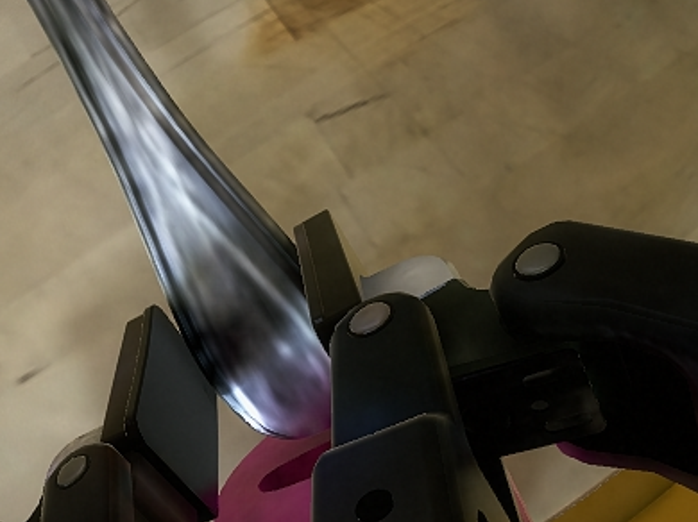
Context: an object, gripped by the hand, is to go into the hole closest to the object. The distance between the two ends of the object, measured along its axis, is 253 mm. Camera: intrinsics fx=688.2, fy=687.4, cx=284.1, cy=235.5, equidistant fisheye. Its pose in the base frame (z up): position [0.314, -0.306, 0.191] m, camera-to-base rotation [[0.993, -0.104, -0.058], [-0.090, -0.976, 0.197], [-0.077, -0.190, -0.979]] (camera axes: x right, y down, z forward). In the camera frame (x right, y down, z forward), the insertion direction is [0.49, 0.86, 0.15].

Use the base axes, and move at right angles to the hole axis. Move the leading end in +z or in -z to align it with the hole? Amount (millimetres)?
+z, 5.7 mm
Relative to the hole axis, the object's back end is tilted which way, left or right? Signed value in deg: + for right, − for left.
-1
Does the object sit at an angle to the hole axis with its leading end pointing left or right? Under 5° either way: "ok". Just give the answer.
ok
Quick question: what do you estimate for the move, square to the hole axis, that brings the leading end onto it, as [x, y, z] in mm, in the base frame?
[0.8, -2.0, 5.7]
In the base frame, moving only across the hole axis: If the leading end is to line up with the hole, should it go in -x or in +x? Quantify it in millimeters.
+x, 0.8 mm
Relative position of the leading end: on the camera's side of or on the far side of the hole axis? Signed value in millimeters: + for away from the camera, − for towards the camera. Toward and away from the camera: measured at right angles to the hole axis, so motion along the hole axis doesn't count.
6.1
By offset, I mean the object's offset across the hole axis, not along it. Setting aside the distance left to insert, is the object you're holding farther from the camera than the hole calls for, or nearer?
Farther
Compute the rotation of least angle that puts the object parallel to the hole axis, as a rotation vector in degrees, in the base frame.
[0, 0, -1]
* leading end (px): (325, 429)
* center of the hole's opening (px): (336, 451)
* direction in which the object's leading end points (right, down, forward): [0.50, 0.85, 0.15]
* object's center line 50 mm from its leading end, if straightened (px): (189, 197)
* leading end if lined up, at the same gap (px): (330, 442)
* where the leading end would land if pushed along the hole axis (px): (331, 438)
